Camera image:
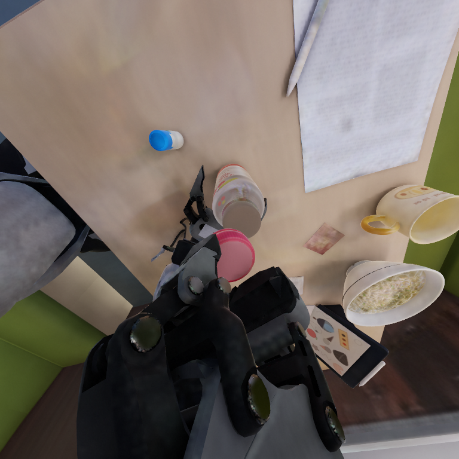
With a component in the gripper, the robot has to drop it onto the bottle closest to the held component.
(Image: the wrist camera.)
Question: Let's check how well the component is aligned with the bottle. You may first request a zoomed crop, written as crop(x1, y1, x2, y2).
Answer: crop(160, 160, 290, 290)
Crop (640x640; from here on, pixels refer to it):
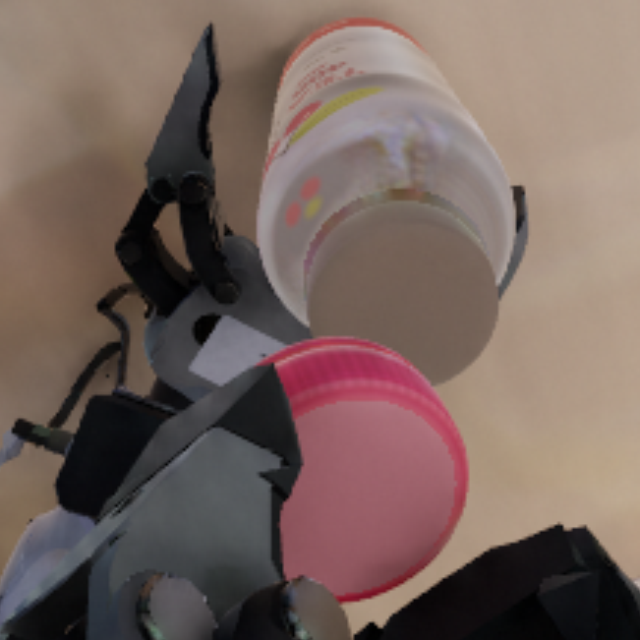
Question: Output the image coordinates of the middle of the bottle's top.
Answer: (404, 313)
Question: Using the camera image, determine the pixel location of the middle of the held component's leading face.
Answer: (328, 448)
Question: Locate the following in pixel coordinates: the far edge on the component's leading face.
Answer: (345, 547)
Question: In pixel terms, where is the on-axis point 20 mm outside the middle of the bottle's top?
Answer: (415, 368)
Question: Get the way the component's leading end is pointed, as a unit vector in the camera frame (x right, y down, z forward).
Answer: [-0.22, -0.33, 0.92]
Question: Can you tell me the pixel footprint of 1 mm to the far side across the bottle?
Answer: 4.5
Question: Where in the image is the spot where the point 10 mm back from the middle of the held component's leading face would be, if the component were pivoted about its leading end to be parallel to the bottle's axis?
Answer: (328, 487)
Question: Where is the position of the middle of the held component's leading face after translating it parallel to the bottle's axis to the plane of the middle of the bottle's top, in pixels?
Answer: (326, 368)
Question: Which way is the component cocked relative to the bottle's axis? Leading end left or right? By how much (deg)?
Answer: 12° left
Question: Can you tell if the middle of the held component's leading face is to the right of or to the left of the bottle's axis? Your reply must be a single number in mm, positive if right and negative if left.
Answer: -16.5
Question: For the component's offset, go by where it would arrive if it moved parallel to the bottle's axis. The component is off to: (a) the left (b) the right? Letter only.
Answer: a
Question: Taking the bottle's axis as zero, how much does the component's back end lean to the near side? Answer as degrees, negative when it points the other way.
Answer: 9
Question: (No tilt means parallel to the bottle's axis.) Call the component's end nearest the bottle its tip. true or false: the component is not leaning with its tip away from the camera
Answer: false
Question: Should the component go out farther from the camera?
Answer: No
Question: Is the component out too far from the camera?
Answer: Yes
